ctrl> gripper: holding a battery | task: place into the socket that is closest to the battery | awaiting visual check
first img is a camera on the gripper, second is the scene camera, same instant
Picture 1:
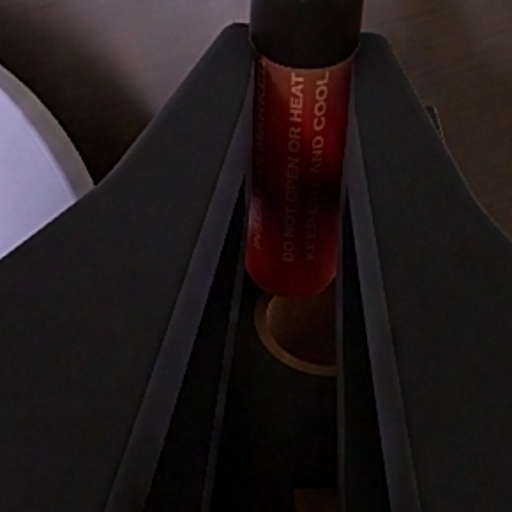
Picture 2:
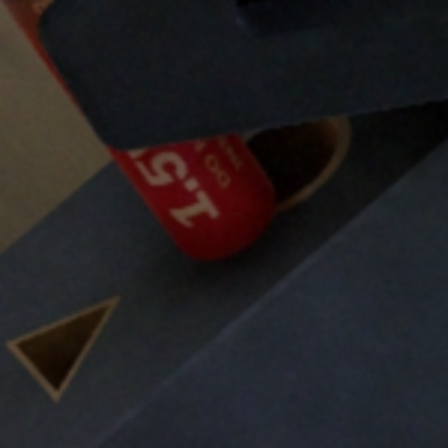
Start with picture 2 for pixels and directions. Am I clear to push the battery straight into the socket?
Not yet. Swing the battery's rear end 6 degrees to the far side, pivoting on its leading end. Move the battery 7 mm right and 4 mm to the far side. Then slide it straight in.
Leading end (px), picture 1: (291, 265)
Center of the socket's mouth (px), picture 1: (322, 321)
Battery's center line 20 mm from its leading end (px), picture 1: (298, 144)
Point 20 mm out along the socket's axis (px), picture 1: (354, 201)
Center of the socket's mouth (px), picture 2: (279, 160)
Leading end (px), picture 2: (227, 219)
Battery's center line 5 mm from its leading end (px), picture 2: (203, 184)
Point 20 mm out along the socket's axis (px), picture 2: (168, 5)
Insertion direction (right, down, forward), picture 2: [0.54, 0.70, 0.46]
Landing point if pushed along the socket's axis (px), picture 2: (231, 224)
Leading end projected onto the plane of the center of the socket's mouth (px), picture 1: (290, 269)
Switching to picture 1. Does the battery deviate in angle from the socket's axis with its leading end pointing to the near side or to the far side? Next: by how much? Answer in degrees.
Far side, 2 degrees
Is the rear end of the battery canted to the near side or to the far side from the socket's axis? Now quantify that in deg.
Near side, 2 degrees
